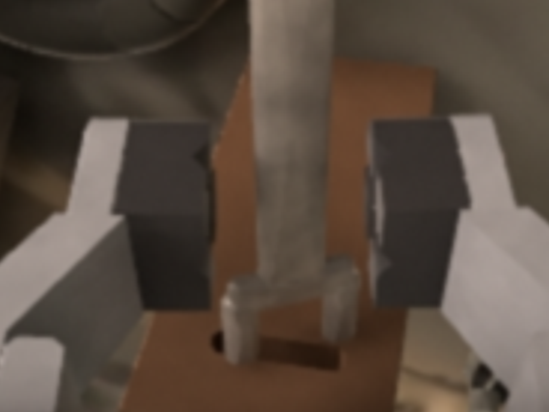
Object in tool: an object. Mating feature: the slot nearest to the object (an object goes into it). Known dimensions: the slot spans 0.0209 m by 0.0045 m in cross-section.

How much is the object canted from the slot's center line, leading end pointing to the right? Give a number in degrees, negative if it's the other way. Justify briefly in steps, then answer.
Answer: Leading end at (291, 347)
50 mm back along its center line: (291, 100)
If it were straight, that would be at (287, 102)
The difference has a component of 5.0 px to the right
At about 8.78 px/mm, that's 5.0 / 8.78 = 0.6 mm
Its tail end leans asin(0.6 / 50) = 1° that way, so its leading end points to the left
=> -1
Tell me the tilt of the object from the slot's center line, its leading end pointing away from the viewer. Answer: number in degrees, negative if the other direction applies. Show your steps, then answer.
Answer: Leading end at (291, 347)
50 mm back along its center line: (291, 100)
If it were straight, that would be at (287, 102)
The difference has a component of 2.4 px away from the viewer
At about 5.75 px/mm, that's 2.4 / 5.75 = 0.4 mm
Its tail end leans asin(0.4 / 50) = 0° that way
=> 0
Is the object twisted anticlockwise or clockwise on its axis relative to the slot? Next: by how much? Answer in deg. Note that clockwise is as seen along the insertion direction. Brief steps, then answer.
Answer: Across its leading end, its midline runs from (226, 362) to (353, 332)
Matched to the slot, that would run from (226, 336) to (356, 357)
So it's rolled about 27° anticlockwise
=> 27° anticlockwise
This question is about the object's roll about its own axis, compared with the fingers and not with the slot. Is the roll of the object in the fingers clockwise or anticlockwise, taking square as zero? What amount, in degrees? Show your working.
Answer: Across its leading end, its midline runs from (226, 362) to (353, 332)
Square in the fingers, that would run from (224, 347) to (357, 346)
So it's rolled about 15° anticlockwise
=> 15° anticlockwise
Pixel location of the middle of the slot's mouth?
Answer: (278, 350)
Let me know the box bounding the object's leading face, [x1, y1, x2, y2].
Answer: [226, 326, 354, 368]
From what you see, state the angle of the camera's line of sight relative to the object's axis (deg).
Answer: 34
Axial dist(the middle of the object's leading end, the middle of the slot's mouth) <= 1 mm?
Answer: Yes
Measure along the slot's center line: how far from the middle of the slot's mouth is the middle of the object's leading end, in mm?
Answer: 0.7 mm
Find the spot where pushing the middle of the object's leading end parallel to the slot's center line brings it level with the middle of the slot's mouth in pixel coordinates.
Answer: (291, 350)
